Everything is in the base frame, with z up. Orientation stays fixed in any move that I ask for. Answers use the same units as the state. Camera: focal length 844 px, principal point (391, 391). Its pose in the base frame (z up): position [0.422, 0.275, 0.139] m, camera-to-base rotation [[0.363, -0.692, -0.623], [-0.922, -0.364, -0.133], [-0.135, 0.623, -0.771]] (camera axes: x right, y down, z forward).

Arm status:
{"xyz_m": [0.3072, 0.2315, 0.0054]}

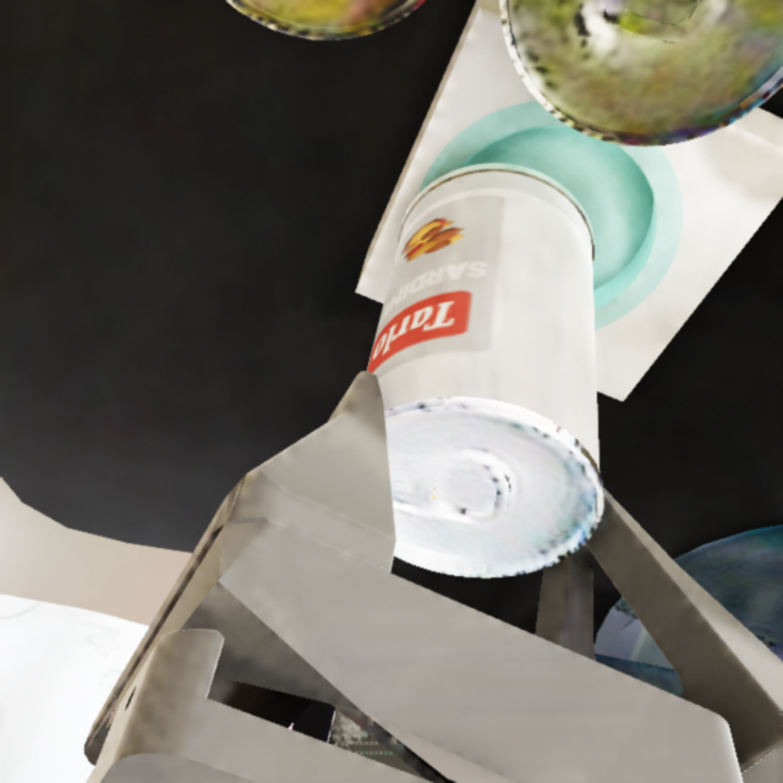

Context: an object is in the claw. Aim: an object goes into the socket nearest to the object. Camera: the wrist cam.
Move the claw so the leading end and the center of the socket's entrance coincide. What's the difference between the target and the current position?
[0.0088, -0.0106, -0.0053]
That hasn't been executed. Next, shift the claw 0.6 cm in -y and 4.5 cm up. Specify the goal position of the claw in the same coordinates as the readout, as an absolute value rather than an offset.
[0.3072, 0.2255, 0.0504]
